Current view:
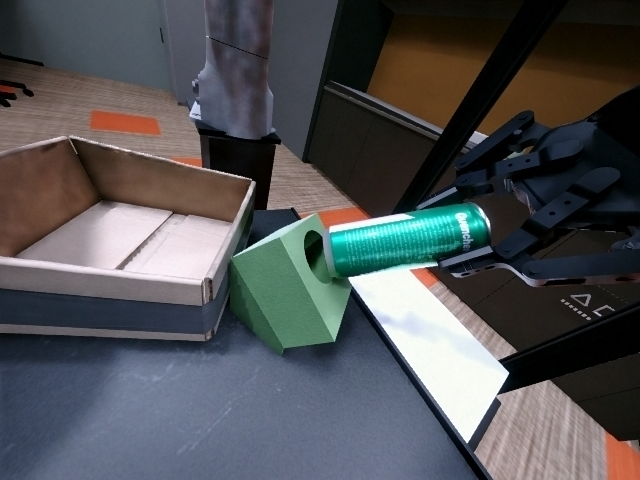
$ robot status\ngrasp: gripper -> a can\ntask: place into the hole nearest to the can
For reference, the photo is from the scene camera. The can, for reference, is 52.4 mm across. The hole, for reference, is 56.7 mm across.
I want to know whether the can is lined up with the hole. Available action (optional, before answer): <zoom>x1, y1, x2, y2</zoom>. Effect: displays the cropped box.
<zoom>260, 30, 560, 330</zoom>
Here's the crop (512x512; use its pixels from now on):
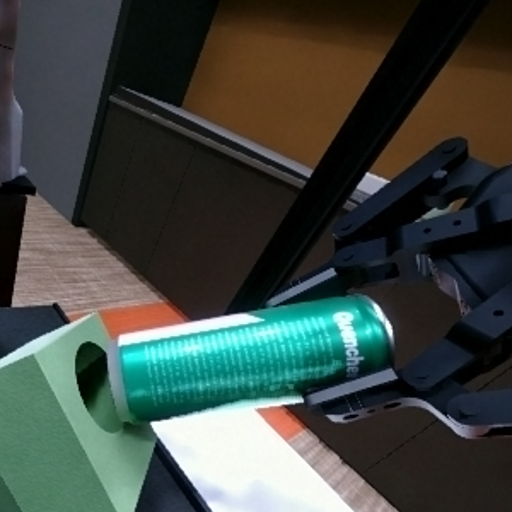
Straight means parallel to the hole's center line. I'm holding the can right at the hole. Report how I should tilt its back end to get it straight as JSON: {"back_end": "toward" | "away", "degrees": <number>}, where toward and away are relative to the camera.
{"back_end": "toward", "degrees": 17}
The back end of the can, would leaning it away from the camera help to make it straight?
No
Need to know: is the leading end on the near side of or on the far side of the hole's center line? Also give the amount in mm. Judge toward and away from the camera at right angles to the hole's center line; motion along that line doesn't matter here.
Hard to tell from this view: probably between 5 mm to the near side and 6 mm to the far side. A closer look or another angle would help.
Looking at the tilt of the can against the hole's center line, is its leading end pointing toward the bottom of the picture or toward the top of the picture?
Up
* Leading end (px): [114, 381]
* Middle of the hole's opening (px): [102, 386]
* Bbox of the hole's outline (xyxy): [75, 341, 126, 433]
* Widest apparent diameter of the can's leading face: 81 px
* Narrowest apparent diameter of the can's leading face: 11 px
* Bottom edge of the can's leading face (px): [121, 421]
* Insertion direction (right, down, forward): [-0.85, 0.33, 0.42]
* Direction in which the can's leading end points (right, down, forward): [-0.97, 0.16, 0.16]
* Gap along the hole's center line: 9 mm
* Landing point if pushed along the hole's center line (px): [102, 385]
